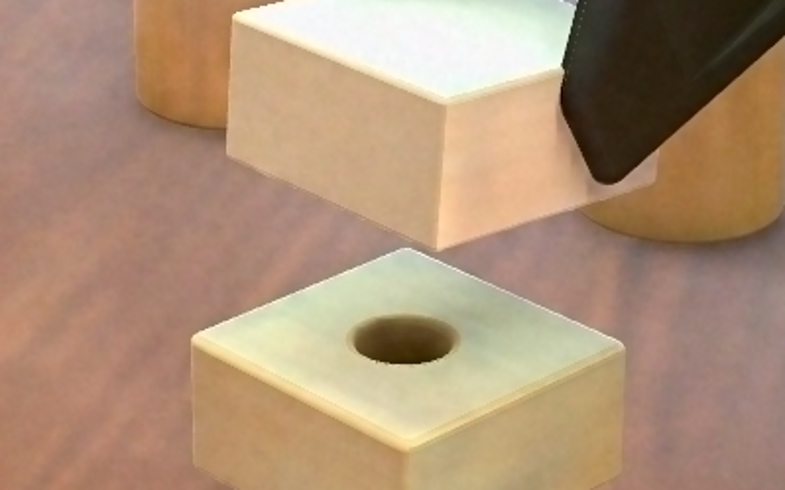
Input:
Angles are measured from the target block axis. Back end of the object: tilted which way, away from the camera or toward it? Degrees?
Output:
Away from the camera, 2.9°
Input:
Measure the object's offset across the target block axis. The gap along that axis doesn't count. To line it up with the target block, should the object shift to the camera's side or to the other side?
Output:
the camera's side
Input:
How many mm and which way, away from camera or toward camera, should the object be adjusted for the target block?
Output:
2.7 mm toward the camera.
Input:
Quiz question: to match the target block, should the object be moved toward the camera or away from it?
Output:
Toward it
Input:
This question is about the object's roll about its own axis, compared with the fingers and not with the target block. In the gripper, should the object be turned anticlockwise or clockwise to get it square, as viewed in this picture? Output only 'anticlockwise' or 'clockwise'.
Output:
anticlockwise
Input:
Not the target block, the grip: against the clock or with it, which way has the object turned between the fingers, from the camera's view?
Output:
with
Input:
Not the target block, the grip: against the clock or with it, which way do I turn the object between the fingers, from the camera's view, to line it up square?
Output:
against
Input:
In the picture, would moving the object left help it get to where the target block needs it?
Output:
Yes
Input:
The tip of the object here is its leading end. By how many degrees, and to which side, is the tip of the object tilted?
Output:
3.1° to the left
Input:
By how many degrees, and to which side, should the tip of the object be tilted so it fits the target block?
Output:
3.1° to the right
